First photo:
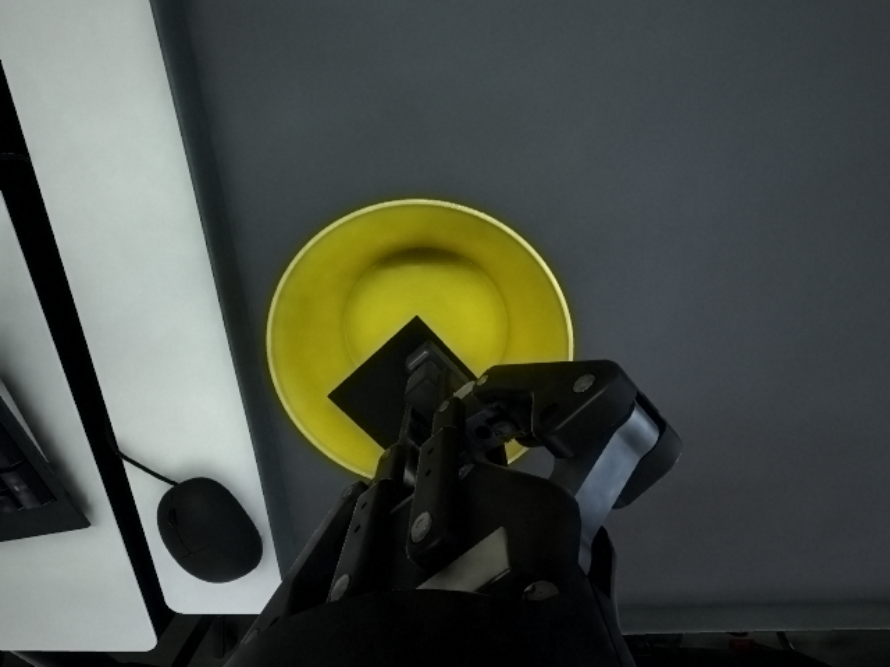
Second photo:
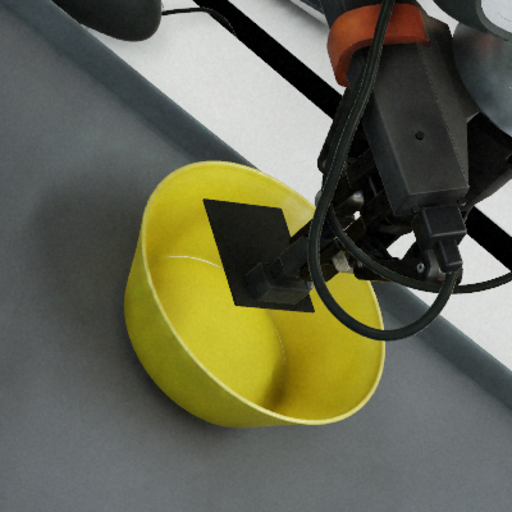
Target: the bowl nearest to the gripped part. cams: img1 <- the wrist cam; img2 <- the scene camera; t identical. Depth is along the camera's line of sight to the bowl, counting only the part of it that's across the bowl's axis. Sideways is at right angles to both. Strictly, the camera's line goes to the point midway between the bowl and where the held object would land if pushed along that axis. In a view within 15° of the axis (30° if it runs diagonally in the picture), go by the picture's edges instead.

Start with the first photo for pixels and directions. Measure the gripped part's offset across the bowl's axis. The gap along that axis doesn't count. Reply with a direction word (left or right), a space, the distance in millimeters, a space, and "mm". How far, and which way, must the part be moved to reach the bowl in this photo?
right 1.7 mm

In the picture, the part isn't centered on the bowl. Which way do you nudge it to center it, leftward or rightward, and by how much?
Rightward, 1.7 mm

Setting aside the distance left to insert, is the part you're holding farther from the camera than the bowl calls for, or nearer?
Farther

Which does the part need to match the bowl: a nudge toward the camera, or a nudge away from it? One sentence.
It needs a nudge toward the camera.

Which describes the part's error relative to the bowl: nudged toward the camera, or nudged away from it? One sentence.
It's nudged away from the camera.
